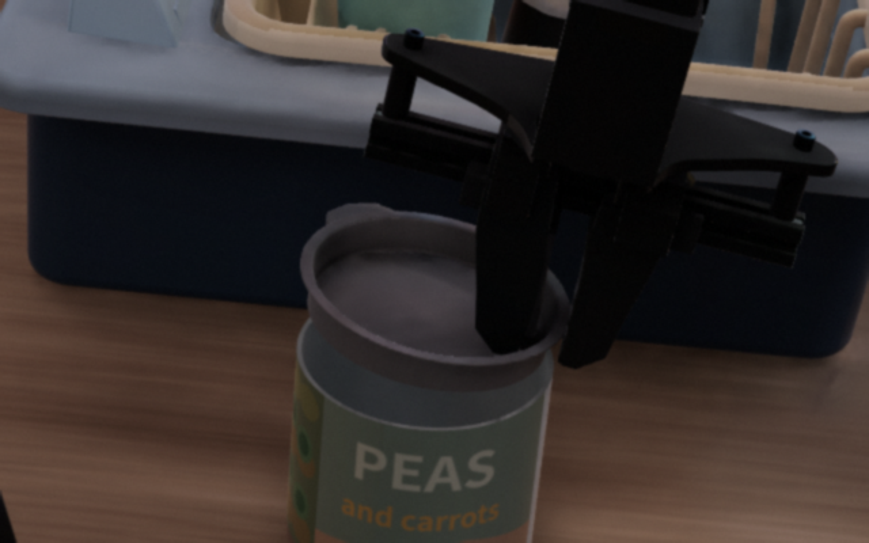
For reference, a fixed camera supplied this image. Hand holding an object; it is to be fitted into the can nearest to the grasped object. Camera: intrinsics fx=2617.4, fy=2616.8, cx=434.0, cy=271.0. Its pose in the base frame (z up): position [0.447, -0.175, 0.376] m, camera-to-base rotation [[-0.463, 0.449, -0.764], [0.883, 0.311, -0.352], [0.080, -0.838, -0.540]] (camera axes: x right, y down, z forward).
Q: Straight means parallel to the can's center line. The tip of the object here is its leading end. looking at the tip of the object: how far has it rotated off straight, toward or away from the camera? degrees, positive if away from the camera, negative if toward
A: -2°
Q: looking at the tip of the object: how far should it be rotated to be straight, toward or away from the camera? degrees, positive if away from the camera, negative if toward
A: +2°
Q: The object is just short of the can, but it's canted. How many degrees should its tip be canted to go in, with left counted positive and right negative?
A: -7°
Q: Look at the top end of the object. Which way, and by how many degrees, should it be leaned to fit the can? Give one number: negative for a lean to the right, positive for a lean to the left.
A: +7°
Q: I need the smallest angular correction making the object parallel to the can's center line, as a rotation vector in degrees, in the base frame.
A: [6, 4, 0]
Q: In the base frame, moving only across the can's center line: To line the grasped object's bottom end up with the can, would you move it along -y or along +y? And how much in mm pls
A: +y, 0.2 mm
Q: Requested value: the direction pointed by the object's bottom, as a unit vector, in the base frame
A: [0.08, -0.10, -0.99]
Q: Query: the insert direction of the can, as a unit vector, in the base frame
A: [0.00, 0.00, -1.00]
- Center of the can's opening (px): [425, 353]
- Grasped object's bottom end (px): [427, 320]
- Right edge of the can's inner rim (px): [549, 365]
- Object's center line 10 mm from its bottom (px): [436, 286]
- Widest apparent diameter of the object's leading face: 245 px
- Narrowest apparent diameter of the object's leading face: 129 px
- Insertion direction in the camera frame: [-0.08, 0.84, 0.54]
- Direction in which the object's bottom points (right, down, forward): [-0.20, 0.84, 0.51]
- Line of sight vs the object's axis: 58 degrees
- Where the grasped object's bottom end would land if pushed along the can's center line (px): [424, 353]
